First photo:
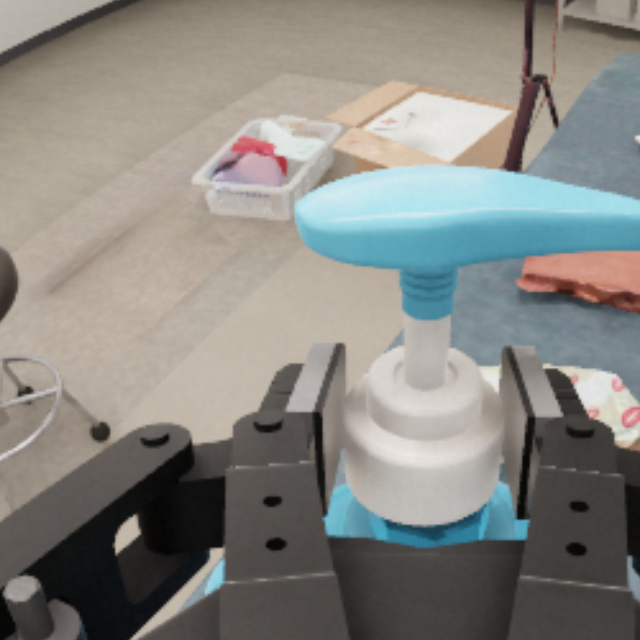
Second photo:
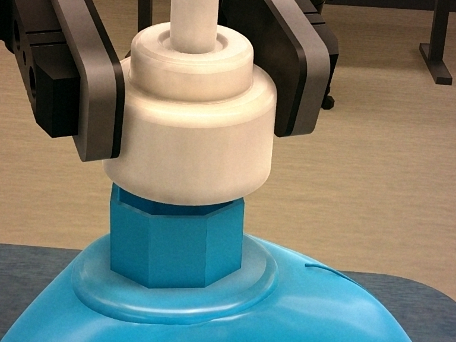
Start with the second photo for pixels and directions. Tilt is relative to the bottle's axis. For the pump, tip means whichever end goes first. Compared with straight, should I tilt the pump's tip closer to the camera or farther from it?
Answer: Closer to the camera.
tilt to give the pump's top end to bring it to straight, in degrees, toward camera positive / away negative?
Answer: -8°
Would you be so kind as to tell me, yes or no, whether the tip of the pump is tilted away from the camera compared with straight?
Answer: Yes
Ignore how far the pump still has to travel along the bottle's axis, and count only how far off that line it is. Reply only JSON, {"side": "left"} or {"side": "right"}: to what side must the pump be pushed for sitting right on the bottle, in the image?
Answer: {"side": "left"}
